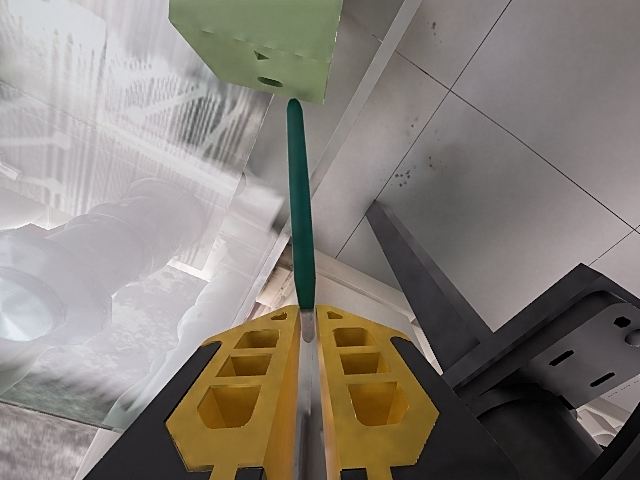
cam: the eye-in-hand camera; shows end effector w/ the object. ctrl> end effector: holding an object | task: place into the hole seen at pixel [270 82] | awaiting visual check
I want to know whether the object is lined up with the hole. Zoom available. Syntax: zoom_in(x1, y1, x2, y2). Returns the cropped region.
zoom_in(220, 60, 360, 200)
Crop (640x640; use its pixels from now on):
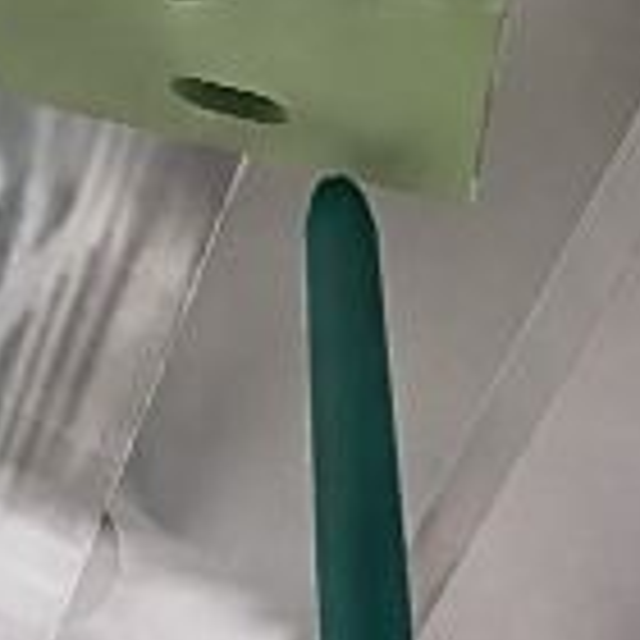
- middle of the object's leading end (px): (336,180)
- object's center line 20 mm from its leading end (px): (356,477)
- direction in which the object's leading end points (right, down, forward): [-0.05, -0.97, -0.24]
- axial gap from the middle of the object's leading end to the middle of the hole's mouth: 1.9 mm
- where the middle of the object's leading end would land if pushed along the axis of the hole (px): (341,151)
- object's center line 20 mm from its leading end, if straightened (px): (289,471)
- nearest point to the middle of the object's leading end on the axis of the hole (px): (226,133)
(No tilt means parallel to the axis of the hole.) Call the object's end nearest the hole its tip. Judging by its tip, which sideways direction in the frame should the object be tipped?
Right
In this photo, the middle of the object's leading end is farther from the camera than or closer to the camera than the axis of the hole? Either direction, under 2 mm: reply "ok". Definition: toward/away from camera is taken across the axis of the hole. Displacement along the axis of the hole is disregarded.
farther
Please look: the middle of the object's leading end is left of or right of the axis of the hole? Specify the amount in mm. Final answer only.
7.7 mm right
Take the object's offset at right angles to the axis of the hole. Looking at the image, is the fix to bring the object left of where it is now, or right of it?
The fix is to bring it left.
